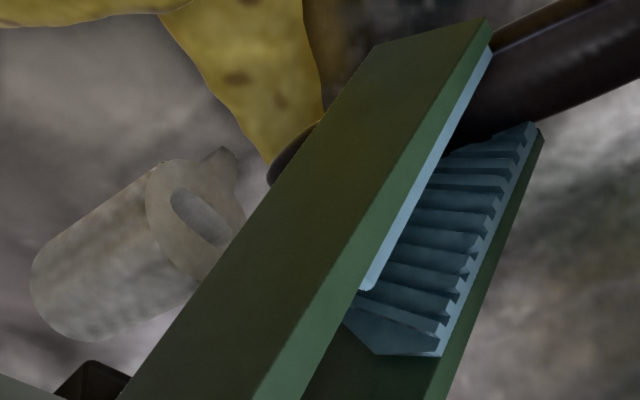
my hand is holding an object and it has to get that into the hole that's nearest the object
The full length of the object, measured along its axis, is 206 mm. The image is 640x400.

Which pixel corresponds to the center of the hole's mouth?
(203, 219)
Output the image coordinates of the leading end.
(274, 186)
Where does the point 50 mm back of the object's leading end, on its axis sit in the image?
(468, 98)
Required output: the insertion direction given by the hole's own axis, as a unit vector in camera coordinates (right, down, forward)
[-0.79, 0.41, 0.45]
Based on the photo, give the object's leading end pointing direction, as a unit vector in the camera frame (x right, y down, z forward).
[-0.79, 0.32, 0.52]
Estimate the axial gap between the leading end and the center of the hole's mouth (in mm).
21 mm
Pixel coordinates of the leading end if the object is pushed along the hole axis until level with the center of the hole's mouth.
(216, 219)
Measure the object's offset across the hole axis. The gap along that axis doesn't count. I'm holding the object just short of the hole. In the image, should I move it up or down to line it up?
up
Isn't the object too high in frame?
No
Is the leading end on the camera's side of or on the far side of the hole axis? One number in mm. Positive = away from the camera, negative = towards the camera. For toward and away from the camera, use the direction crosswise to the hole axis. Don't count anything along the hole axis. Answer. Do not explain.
5
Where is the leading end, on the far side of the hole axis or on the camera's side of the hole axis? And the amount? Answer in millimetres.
Far side, 5 mm
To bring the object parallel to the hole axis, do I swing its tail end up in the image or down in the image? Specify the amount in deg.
Up, 4.1°
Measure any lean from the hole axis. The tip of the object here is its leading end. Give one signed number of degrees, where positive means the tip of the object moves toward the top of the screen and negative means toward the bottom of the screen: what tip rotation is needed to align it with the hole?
-4.1
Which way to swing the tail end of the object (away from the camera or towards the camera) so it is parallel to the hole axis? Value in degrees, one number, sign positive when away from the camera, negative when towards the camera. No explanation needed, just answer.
5.4
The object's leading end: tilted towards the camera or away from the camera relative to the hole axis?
Away
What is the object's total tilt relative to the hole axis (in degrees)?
6.8°
